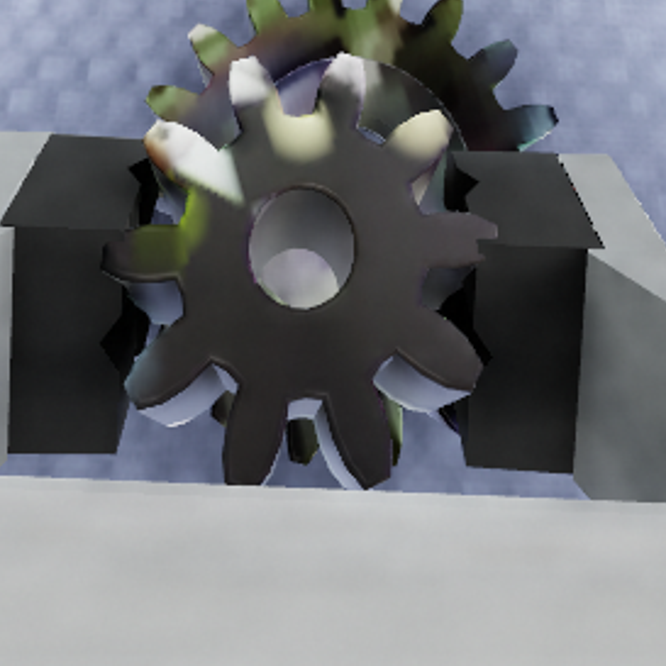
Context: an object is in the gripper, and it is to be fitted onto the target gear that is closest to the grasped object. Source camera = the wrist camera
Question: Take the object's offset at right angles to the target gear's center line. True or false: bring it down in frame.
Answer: False
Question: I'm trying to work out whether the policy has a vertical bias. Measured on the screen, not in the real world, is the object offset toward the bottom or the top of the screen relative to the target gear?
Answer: Bottom
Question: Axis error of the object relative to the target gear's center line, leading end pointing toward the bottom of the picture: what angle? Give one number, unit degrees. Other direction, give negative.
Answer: 7
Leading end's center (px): (296, 296)
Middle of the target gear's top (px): (351, 183)
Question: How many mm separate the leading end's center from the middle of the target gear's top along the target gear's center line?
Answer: Can't tell exactly when looking along the axis: roughly 5 to 17 mm. A look from the side would settle it.
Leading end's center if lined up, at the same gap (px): (356, 173)
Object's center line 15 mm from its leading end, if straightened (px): (298, 293)
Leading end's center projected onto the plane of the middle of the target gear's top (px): (296, 297)
